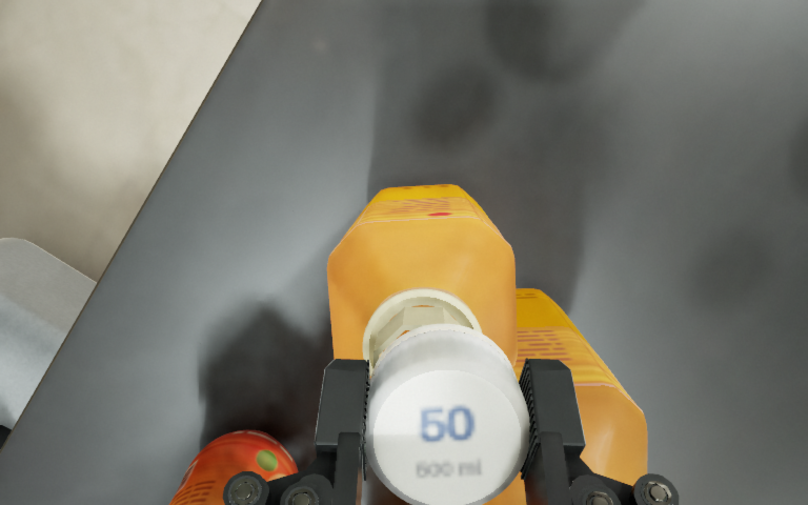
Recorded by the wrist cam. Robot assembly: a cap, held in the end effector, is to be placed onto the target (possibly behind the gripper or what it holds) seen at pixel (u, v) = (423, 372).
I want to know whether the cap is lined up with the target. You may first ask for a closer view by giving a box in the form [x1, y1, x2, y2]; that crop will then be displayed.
[260, 255, 510, 505]
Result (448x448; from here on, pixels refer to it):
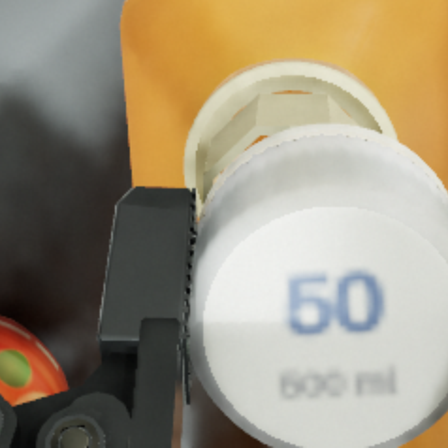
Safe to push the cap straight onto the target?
No. Move the cap 4.3 mm left and 2.2 mm away from the camera. Then push it straight on.
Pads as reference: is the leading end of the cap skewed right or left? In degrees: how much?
1 degree right
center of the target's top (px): [292, 211]
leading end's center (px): [327, 250]
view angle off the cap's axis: 24 degrees
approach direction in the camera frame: [0.03, -0.18, 0.98]
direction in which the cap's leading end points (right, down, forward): [0.02, -0.19, 0.98]
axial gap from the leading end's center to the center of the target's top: 19.2 mm
